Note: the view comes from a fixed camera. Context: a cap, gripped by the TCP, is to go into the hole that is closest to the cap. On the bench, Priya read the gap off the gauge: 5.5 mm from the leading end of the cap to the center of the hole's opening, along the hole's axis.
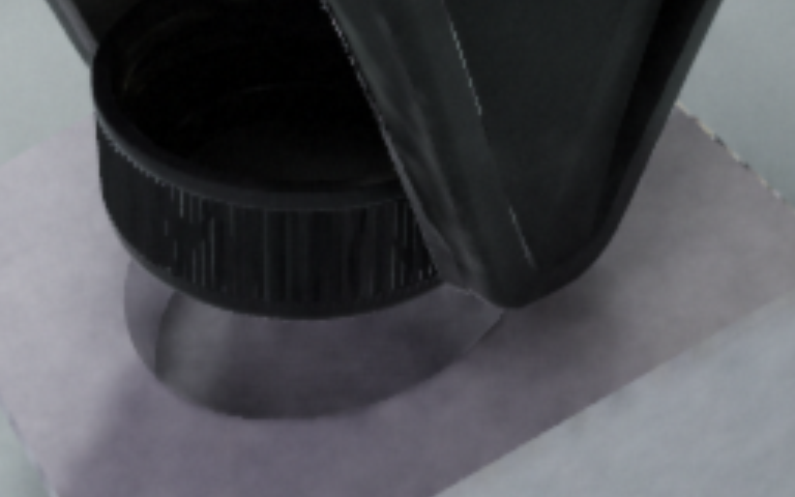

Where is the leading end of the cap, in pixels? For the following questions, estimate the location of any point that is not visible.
[301, 205]
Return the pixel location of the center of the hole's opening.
[324, 252]
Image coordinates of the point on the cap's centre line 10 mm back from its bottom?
[302, 95]
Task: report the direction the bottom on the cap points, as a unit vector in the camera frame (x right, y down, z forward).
[0.08, 0.79, 0.60]
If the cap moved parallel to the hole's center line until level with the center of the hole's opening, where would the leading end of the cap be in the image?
[322, 254]
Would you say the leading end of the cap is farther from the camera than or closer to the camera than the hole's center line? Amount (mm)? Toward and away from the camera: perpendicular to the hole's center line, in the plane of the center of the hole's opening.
closer, 0.1 mm
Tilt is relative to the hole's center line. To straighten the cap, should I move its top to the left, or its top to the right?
Top to the left
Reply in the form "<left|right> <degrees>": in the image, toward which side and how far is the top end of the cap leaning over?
right 18.2
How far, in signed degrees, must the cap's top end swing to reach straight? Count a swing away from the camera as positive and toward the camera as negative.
-3.8°
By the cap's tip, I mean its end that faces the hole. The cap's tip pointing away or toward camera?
toward
